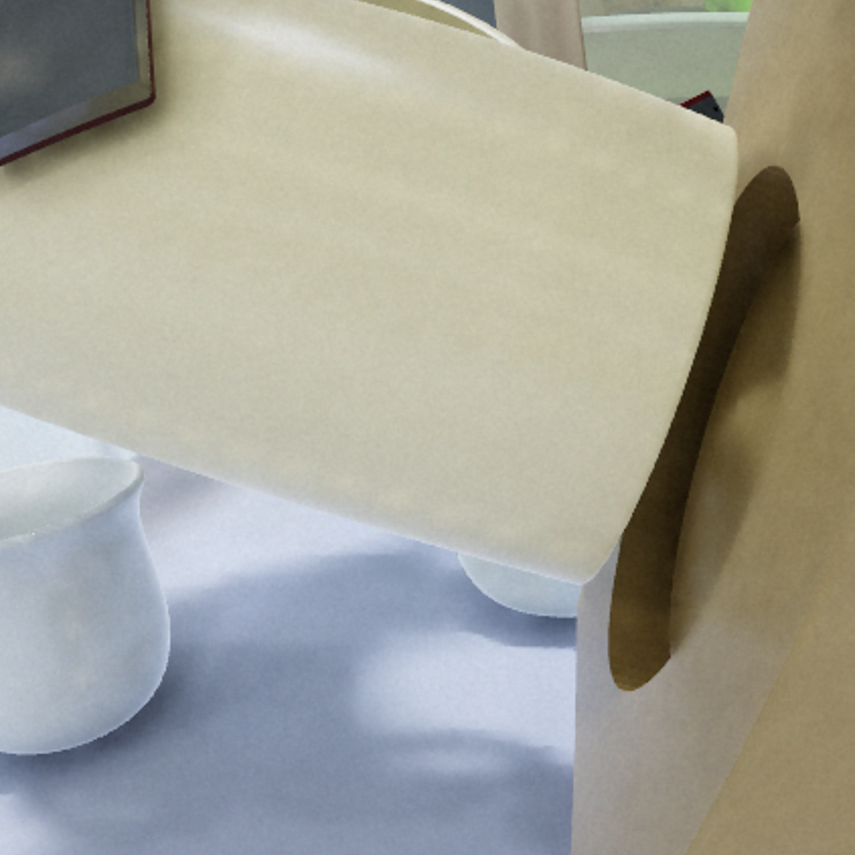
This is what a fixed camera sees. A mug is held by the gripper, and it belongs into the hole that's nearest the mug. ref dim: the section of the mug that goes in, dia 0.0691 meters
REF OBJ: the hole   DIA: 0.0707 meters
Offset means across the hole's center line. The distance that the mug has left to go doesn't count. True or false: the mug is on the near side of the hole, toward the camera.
False

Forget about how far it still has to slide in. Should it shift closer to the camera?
Yes

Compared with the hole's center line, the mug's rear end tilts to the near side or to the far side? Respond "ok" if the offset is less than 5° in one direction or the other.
ok

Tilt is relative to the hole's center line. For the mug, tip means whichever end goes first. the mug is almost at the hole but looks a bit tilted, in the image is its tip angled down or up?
its tip is angled down.

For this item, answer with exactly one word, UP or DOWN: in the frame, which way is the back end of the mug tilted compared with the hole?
UP

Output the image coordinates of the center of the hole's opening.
[691, 425]

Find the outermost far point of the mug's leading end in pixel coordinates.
[634, 356]

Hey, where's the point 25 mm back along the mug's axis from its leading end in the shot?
[490, 301]

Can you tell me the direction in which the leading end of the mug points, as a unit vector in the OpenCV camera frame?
[0.94, 0.32, -0.10]

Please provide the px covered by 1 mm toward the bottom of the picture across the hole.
7.6

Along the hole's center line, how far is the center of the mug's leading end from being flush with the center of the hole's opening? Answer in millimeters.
5.9 mm

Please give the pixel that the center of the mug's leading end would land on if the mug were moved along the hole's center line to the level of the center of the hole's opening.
[694, 368]
